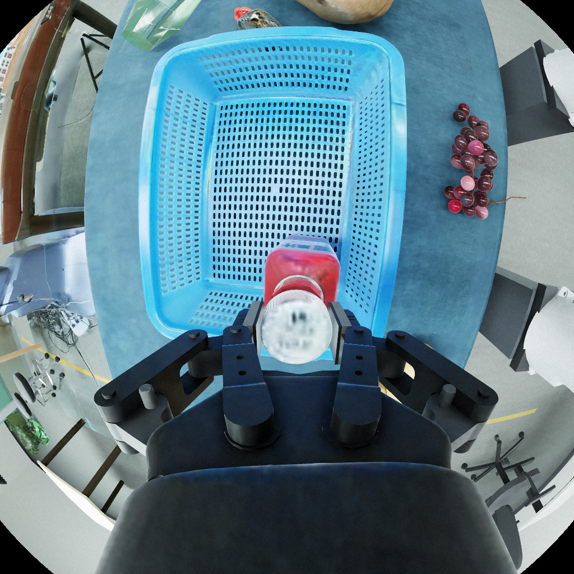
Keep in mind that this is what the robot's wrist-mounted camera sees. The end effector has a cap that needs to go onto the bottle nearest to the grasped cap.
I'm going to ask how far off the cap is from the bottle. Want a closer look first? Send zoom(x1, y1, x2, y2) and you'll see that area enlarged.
zoom(250, 270, 360, 380)
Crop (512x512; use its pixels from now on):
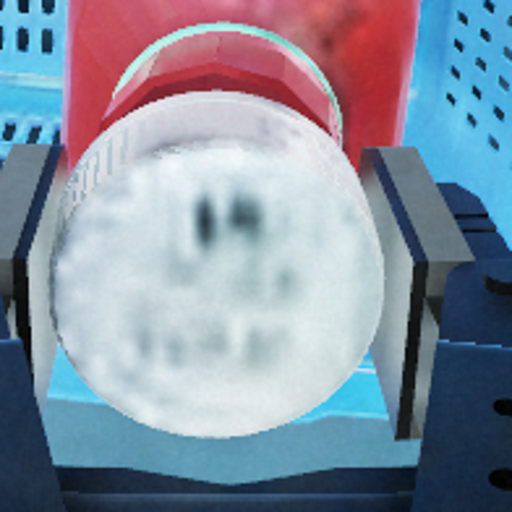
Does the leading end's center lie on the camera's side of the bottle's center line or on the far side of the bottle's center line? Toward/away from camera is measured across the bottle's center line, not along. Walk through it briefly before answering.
Leading end at (213, 240), bottle at (214, 187)
Gap along the axis ≈ 7.7 mm
Pushed straight on, it lands at (217, 216)
Its miss has a component of 28.1 px away from the camera
Scale that way ≈ 6.93 px/mm
Offset = 28.1 / 6.93 = 4.1 mm
Answer: Far side
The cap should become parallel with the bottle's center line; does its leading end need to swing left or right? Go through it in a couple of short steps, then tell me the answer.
Leading end at (213, 240)
10 mm back along its center line: (215, 276)
If it were straight, that would be at (206, 275)
The difference has a component of 8.5 px right
At about 8.38 px/mm, that's 8.5 / 8.38 = 1.0 mm
Its back end leans asin(1.0 / 10) = 6° that way, so its leading end points left
Answer: Right
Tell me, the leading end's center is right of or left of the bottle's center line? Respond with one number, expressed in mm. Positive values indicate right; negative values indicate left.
1.2
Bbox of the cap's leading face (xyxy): [57, 92, 369, 374]
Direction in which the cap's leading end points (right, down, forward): [0.01, -0.29, 0.96]
